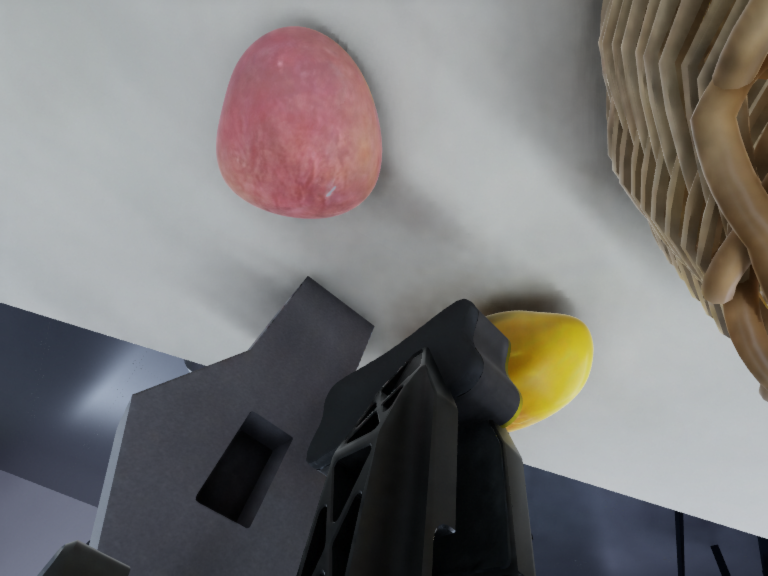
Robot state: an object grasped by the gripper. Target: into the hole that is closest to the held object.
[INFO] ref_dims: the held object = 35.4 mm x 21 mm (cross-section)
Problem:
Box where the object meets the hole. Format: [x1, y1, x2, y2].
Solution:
[180, 146, 610, 576]
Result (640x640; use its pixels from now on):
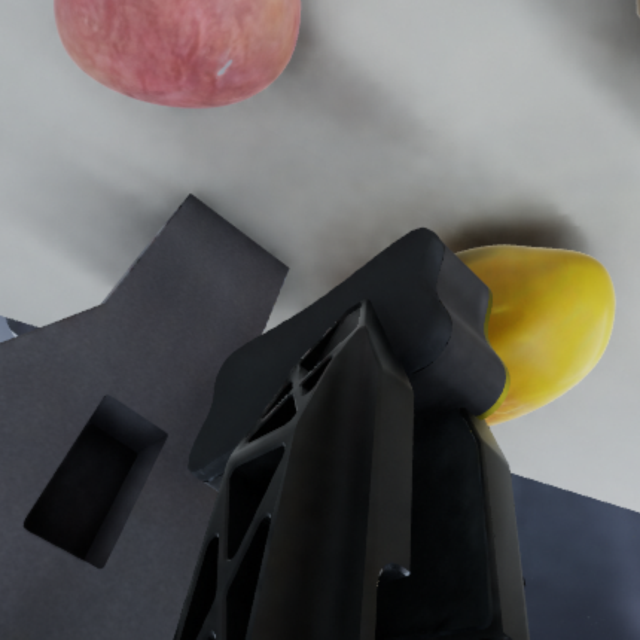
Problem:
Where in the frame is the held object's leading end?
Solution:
[232, 434]
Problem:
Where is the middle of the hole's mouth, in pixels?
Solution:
[103, 474]
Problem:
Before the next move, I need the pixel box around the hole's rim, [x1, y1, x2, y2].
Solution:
[20, 392, 170, 572]
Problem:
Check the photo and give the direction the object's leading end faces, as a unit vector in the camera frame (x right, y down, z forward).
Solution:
[-0.69, 0.55, 0.47]
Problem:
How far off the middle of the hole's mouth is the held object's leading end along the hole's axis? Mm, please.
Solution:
33.1 mm
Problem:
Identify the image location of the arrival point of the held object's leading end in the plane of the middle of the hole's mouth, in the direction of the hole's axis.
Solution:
[173, 466]
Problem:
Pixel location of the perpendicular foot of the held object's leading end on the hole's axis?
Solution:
[156, 440]
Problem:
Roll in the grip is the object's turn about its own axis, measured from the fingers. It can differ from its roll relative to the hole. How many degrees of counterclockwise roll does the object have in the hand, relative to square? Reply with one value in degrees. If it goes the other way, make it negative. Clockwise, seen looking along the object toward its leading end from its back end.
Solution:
0
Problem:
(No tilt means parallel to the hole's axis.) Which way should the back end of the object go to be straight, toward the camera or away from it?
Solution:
Toward the camera, by 11°.
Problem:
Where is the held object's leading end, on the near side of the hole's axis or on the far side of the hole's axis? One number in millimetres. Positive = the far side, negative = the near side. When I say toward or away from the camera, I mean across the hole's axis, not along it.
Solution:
+18.2
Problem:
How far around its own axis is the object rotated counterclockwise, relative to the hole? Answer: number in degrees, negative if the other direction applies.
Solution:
+1
